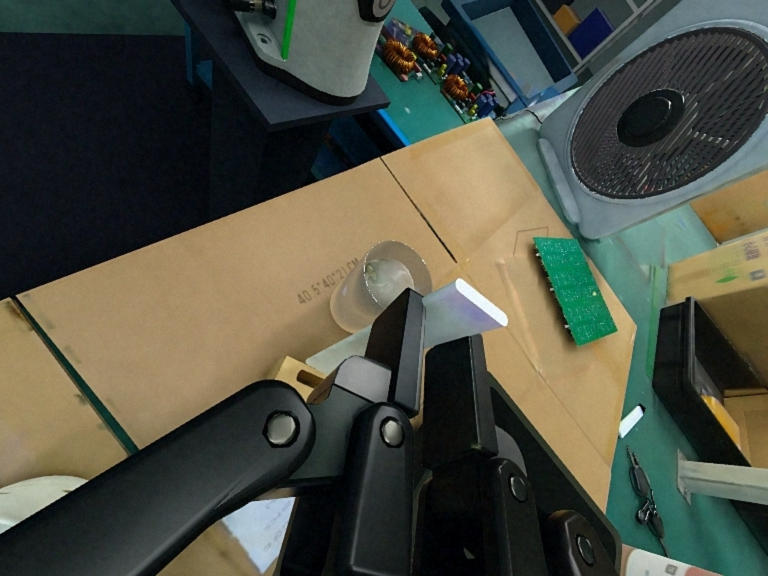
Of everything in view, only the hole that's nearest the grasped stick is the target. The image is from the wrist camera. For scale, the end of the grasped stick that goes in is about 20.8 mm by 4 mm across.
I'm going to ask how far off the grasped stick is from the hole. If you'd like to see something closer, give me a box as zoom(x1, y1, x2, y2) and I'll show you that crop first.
zoom(270, 310, 370, 410)
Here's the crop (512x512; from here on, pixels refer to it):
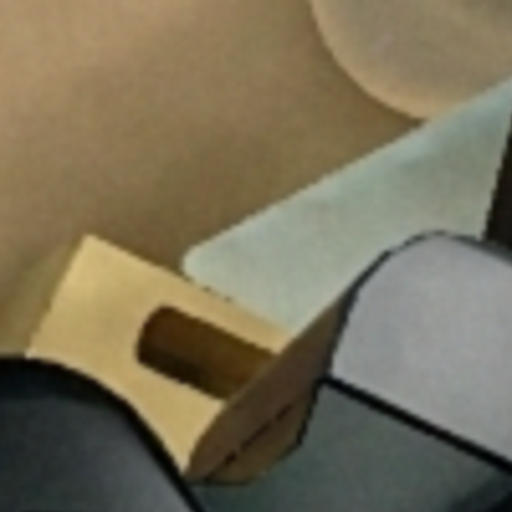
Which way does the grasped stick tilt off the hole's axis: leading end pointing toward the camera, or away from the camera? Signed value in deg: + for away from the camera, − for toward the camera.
1
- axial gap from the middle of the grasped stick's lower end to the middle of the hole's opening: 28.4 mm
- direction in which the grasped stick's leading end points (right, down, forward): [-0.48, 0.33, 0.81]
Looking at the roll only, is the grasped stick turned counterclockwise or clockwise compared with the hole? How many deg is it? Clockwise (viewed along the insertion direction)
clockwise, 3 degrees
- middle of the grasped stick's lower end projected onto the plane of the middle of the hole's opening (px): [188, 315]
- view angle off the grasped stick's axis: 18 degrees
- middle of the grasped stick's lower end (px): [248, 293]
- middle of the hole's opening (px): [220, 364]
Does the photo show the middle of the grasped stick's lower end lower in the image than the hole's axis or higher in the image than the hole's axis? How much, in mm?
higher, 8.1 mm
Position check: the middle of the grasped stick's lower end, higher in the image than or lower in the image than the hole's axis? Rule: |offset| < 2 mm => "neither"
higher
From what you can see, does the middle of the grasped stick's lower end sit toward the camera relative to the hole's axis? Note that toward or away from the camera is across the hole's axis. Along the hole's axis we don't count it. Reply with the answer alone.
yes
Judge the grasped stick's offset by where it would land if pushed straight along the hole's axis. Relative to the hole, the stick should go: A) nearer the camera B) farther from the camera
B
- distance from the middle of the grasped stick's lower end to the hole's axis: 8.7 mm
